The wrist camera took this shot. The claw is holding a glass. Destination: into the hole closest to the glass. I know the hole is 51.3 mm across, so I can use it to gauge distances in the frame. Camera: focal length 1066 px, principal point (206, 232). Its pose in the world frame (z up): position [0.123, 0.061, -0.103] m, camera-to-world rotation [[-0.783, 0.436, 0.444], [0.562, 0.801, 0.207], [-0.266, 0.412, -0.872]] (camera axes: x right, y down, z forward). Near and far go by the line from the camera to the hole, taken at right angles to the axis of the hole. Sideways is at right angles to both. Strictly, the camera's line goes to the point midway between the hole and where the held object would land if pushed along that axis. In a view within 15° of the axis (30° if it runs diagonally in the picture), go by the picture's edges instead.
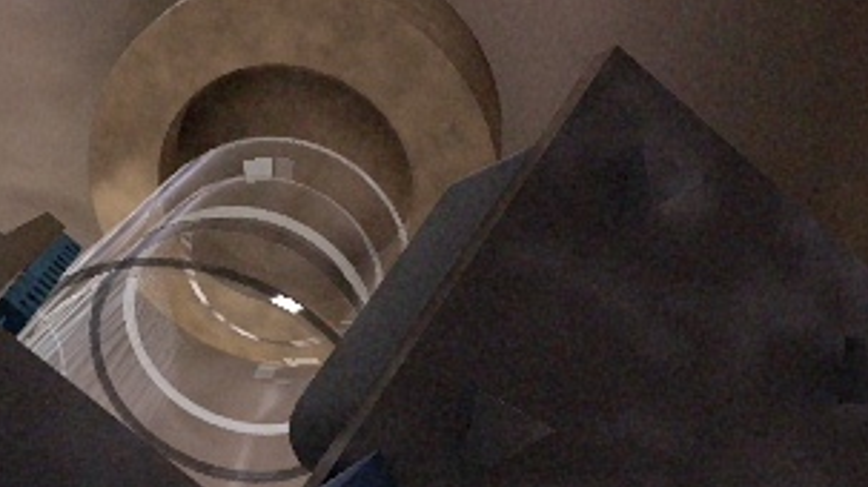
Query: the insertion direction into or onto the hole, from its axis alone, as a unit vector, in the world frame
[0.00, 0.00, -1.00]
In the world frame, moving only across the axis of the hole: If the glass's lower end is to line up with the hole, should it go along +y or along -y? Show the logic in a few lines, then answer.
Move right ≈ -5.3 mm, along [-0.53, 0.85, 0.00]
Move to the far side ≈ -2.5 mm, along [0.85, 0.53, 0.00]
y: -5.3 × 0.85 + -2.5 × 0.53 = -5.8 mm
=> -y
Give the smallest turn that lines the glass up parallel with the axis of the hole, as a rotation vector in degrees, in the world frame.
[0, 0, 0]
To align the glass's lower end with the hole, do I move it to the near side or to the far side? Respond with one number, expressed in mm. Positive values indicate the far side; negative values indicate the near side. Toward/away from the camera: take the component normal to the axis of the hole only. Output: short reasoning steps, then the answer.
Leading end at (280, 255), hole at (281, 190)
Gap along the axis ≈ 19.6 mm
Pushed straight in, it lands at (300, 212)
Its miss has a component of 11.4 px to the far side
Scale that way ≈ 4.56 px/mm
Offset = 11.4 / 4.56 = 2.5 mm
=> -2.5
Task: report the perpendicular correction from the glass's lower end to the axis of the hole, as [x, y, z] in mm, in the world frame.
[0.6, -5.8, 0.0]
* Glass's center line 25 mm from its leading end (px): (247, 322)
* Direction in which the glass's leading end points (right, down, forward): [0.27, -0.41, 0.87]
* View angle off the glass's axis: 29 deg
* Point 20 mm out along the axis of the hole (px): (259, 232)
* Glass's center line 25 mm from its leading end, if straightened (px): (248, 321)
